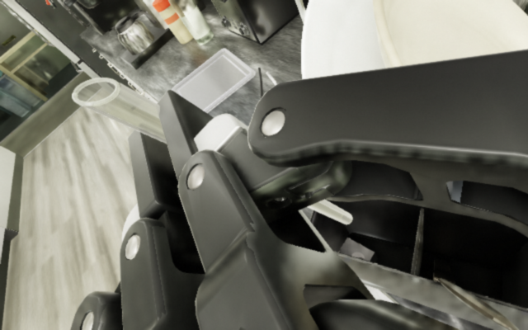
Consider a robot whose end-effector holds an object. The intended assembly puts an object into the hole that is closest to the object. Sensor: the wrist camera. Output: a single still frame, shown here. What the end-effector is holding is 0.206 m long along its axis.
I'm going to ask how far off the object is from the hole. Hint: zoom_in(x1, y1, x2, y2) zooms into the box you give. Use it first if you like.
zoom_in(300, 180, 410, 290)
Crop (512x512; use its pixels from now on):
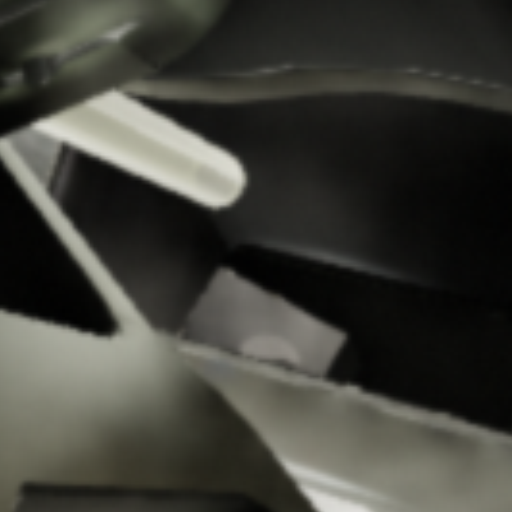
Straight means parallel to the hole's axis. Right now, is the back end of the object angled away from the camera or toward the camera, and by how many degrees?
Toward the camera, 8 degrees
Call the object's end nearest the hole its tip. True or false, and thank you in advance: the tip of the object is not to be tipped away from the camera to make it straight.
True
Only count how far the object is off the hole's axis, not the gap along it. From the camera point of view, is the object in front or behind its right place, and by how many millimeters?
Behind, 3 mm
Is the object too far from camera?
Yes
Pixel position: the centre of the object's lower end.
(216,179)
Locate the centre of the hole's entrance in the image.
(266,364)
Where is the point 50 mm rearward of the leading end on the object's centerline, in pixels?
(108,125)
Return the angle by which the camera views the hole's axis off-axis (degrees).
17°
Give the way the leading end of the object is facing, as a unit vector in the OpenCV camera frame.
[0.57, 0.32, 0.76]
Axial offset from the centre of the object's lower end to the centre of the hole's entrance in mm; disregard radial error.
Can't tell exactly from this far: probably 76 to 109 mm. A closer look would settle it.
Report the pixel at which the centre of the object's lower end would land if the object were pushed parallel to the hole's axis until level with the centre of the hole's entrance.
(296,334)
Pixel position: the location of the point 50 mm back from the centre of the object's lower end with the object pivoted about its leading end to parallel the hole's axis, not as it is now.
(150,51)
